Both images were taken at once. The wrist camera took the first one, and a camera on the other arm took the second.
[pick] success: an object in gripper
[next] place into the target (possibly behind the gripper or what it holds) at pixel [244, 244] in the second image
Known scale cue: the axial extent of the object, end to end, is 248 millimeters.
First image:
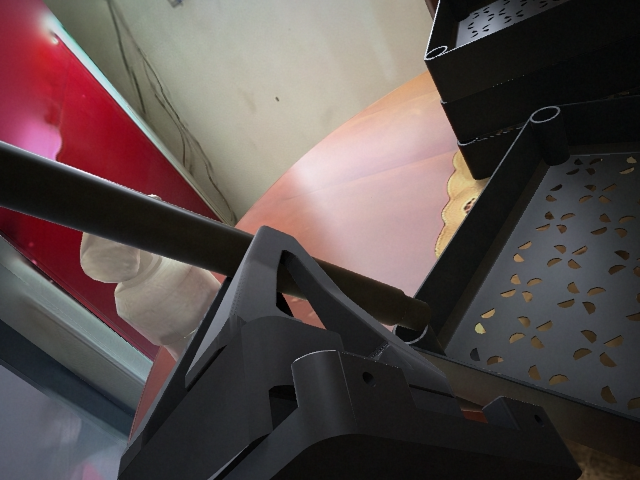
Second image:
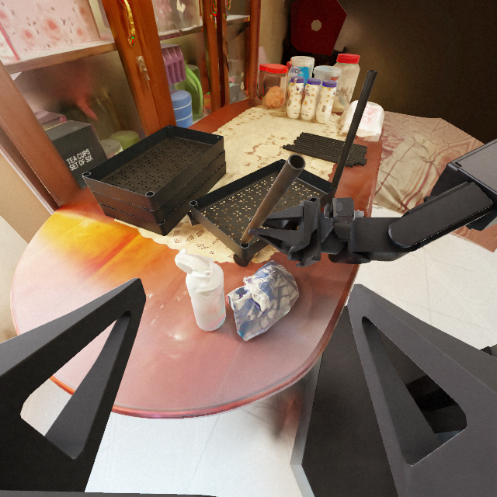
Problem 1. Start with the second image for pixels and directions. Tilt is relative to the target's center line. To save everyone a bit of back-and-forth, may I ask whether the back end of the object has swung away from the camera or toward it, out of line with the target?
Toward
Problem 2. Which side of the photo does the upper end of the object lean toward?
The right.
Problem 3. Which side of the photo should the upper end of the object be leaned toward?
The left.
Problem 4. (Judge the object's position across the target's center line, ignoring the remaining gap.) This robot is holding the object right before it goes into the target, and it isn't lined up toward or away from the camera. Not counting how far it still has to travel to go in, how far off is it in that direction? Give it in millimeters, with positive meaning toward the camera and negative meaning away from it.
-7.0 mm
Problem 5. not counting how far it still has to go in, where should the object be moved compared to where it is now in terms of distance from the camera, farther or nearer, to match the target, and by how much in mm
nearer, 7.0 mm
